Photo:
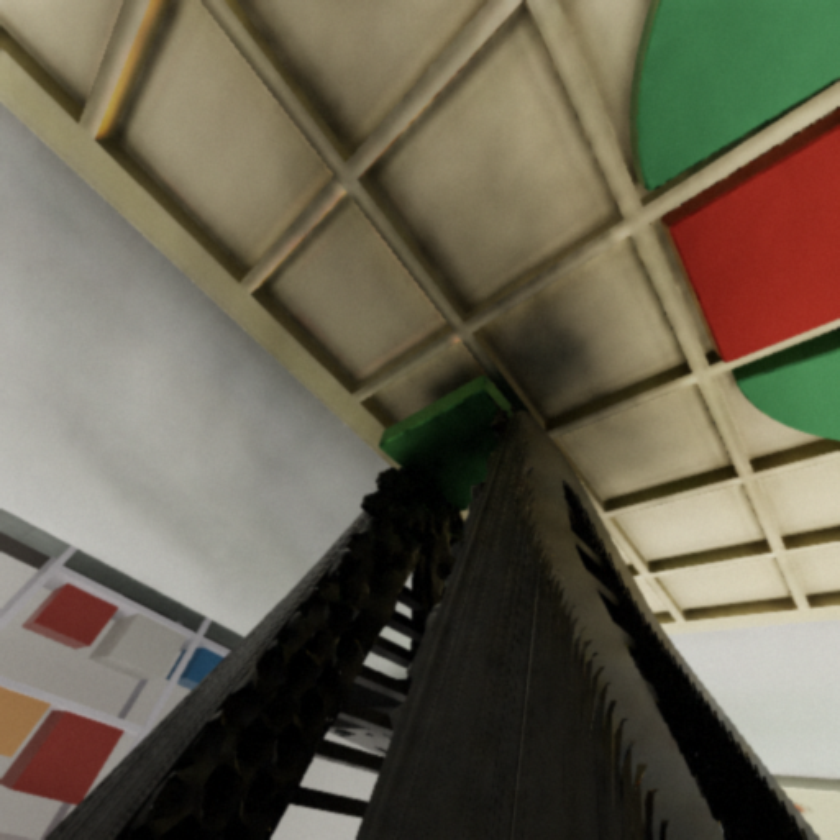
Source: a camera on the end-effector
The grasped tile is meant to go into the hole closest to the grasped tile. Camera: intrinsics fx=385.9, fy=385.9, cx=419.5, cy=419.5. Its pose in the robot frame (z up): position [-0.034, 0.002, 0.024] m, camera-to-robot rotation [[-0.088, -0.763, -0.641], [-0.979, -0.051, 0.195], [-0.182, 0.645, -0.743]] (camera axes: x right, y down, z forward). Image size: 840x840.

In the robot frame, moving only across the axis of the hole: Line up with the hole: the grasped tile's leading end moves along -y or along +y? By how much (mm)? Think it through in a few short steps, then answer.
Move right ≈ -5.6 mm, along [-0.15, -0.99, 0.00]
Move farther from the camera ≈ -1.6 mm, along [-0.99, 0.15, 0.00]
y: -5.6 × -0.99 + -1.6 × 0.15 = 5.3 mm
Answer: +y, 5.3 mm

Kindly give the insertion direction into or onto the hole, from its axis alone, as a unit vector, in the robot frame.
[0.00, 0.00, -1.00]

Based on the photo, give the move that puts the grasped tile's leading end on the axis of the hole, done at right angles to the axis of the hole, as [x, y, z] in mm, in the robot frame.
[2.5, 5.3, 0.0]

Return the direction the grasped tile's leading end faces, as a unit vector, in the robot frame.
[0.02, 0.02, -1.00]

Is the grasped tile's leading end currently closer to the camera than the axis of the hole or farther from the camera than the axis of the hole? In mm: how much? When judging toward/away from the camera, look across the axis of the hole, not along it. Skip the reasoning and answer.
farther, 1.6 mm
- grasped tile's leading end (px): (468, 444)
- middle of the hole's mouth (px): (445, 419)
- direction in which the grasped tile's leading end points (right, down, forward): [0.16, -0.66, 0.73]
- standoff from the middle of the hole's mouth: 4.9 mm
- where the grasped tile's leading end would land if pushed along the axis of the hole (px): (470, 429)
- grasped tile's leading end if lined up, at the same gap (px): (442, 434)
